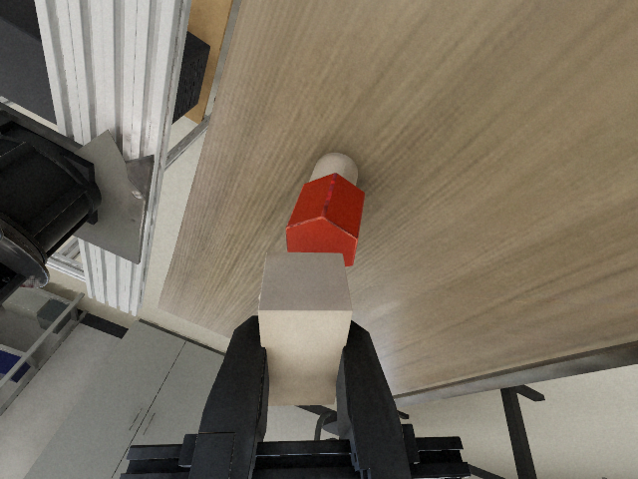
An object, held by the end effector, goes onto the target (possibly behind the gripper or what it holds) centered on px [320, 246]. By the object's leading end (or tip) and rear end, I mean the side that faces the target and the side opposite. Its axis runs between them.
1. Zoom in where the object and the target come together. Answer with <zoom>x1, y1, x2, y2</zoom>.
<zoom>190, 120, 470, 400</zoom>
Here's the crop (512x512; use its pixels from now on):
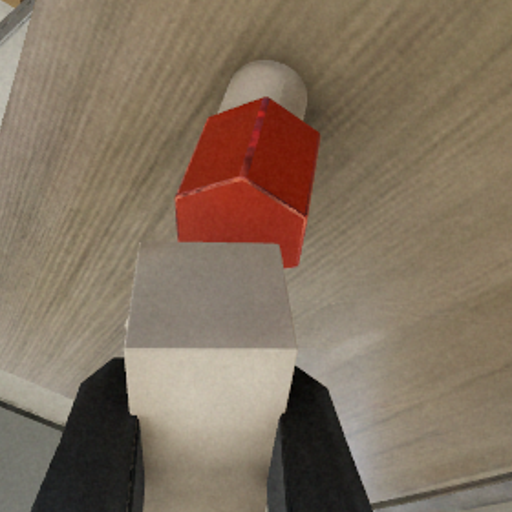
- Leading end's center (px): [205, 340]
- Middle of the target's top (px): [238, 232]
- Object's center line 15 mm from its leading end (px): [206, 392]
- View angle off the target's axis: 48.9°
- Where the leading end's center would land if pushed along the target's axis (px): [237, 226]
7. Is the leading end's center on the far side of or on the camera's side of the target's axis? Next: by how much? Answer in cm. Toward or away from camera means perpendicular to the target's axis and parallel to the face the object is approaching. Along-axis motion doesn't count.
0.23 cm to the camera's side
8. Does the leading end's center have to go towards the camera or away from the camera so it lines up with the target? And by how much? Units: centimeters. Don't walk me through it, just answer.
0.23 cm away
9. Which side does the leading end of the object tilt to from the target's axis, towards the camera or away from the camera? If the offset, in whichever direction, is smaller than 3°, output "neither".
Away
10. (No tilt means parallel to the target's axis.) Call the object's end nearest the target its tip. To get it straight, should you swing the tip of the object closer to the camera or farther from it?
closer
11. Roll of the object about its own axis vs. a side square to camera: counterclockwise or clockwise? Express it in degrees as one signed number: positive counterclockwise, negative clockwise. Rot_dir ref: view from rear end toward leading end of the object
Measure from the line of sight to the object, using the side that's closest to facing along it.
-2.0
